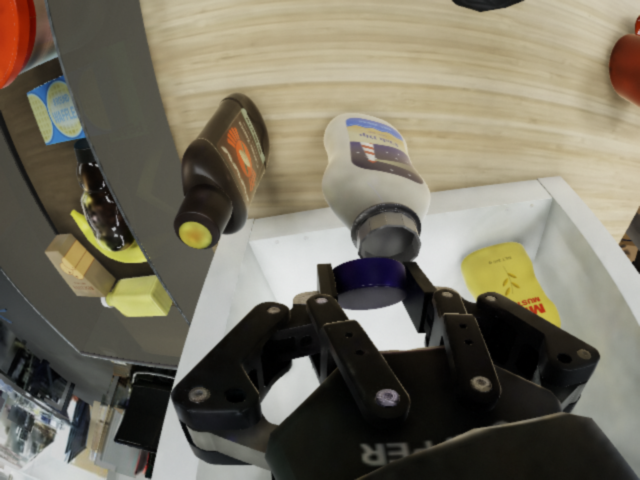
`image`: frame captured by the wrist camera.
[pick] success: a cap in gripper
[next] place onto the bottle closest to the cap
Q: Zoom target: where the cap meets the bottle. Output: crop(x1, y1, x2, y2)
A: crop(250, 180, 430, 360)
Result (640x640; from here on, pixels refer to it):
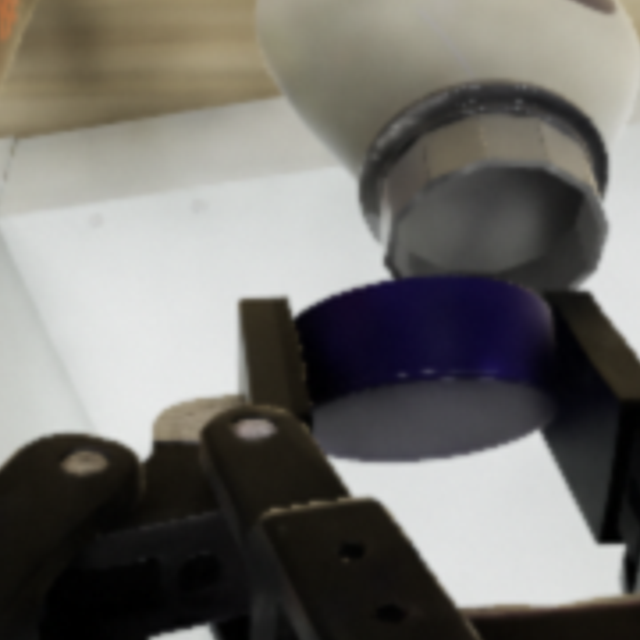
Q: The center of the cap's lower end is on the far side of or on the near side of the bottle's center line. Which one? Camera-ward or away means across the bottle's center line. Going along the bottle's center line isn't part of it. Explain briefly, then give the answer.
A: Leading end at [416, 333], bottle at [497, 247]
Gap along the axis ≈ 10.5 mm
Pushed straight on, it lands at [410, 283]
Its miss has a component of 21.4 px to the far side
Scale that way ≈ 4.68 px/mm
Offset = 21.4 / 4.68 = 4.6 mm
Answer: Far side
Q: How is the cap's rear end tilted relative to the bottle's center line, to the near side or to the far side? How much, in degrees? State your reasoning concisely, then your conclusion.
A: If it were straight, the cap would be seen about 48° from end-on
It's seen about 68° from end-on
Its rear end leans 68 - 48 = 20° to the far side, so its leading end points to the near side
Answer: Far side, 20°
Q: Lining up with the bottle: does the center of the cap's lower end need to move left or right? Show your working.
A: Leading end at [416, 333], bottle at [497, 247]
Gap along the axis ≈ 10.5 mm
Pushed straight on, it lands at [410, 283]
Its miss has a component of 92.0 px left
Scale that way ≈ 6.57 px/mm
Offset = 92.0 / 6.57 = 14.0 mm
Answer: Right
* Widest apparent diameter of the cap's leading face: 273 px
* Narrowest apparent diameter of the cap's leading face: 104 px
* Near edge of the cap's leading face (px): [399, 277]
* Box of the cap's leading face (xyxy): [279, 273, 551, 381]
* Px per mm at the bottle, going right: 6.6
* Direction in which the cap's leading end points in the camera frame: [-0.03, -0.87, 0.48]
